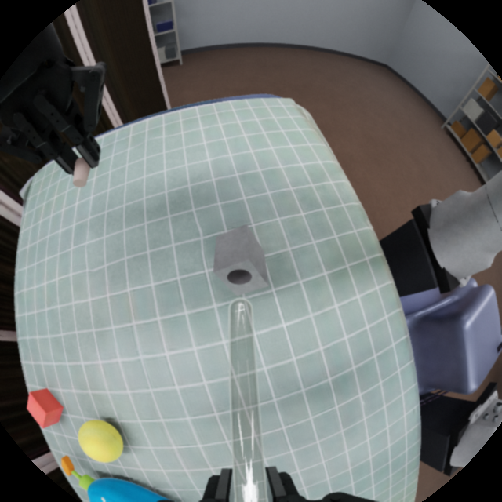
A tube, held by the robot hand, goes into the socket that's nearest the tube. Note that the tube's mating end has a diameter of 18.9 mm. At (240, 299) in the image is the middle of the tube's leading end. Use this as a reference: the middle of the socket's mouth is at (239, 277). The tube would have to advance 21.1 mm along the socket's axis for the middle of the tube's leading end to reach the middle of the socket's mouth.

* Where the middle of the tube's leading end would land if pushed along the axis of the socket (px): (239, 278)
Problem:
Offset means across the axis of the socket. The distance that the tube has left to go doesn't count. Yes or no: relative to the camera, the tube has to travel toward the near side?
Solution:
Yes
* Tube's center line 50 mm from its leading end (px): (242, 359)
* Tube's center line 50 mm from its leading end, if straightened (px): (242, 359)
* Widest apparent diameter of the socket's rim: 25 px
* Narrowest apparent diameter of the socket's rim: 15 px
